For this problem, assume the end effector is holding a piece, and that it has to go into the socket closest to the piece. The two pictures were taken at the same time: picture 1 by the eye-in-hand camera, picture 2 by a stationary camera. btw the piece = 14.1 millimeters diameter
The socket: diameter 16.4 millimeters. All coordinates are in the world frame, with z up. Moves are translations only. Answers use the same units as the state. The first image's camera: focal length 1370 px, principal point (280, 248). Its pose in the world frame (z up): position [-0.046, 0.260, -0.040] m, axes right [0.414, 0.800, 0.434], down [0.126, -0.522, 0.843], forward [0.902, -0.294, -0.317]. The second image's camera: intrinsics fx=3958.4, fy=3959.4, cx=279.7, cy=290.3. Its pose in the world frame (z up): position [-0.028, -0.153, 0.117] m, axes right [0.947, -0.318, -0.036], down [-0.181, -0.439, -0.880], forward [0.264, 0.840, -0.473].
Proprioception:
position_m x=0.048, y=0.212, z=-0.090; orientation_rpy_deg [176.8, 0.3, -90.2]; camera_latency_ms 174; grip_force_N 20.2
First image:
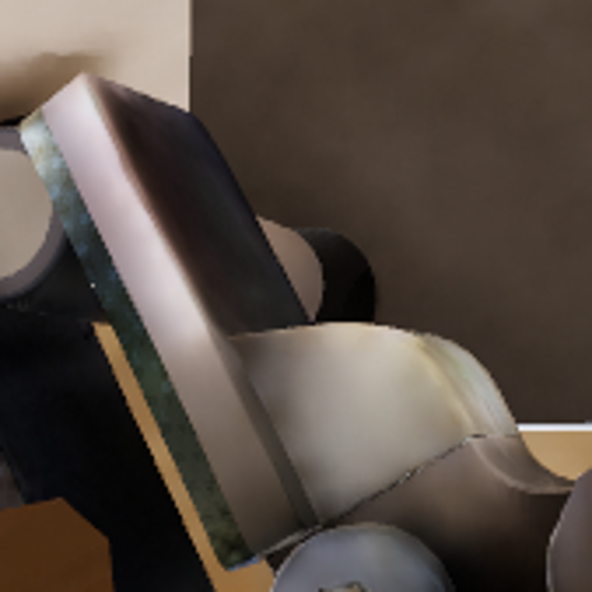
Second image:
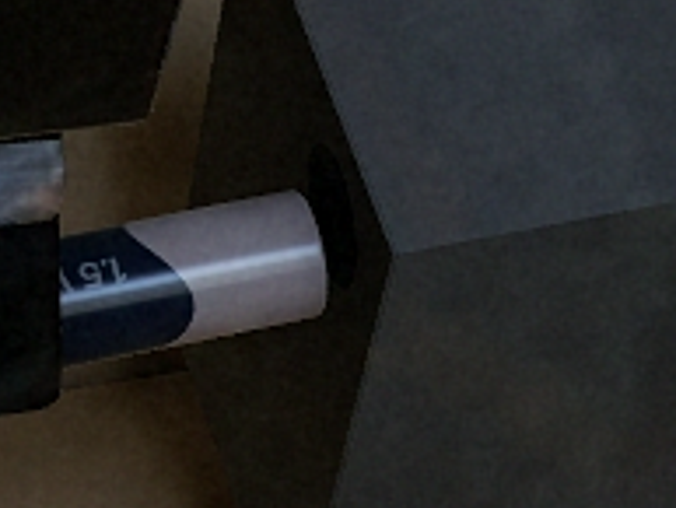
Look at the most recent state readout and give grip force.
20.2 N
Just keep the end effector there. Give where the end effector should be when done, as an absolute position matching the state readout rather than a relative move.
x=0.048, y=0.212, z=-0.090
